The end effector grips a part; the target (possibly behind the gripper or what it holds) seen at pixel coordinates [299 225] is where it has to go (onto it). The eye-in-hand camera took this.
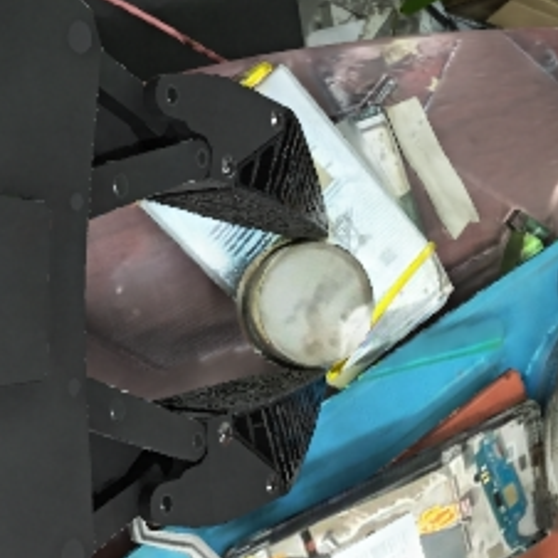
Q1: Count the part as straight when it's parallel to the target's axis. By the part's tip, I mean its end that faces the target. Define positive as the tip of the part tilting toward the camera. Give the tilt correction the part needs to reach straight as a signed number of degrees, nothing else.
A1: 7
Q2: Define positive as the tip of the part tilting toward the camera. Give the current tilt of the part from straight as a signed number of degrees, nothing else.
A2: -7
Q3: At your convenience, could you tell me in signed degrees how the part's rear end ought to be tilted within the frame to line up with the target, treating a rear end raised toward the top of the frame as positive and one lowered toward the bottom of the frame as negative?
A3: -7°
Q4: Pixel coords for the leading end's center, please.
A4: [298, 304]
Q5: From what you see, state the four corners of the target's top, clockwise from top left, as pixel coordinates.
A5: [137, 203], [284, 60], [433, 246], [322, 381]
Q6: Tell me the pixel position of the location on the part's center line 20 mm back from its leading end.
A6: [316, 303]
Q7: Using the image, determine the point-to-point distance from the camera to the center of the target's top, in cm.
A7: 22.1 cm
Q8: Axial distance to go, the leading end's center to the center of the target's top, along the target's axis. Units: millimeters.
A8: 12 mm
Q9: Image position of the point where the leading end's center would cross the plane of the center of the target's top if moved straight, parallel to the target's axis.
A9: [285, 299]
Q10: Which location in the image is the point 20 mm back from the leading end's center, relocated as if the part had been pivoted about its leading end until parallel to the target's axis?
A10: [321, 313]
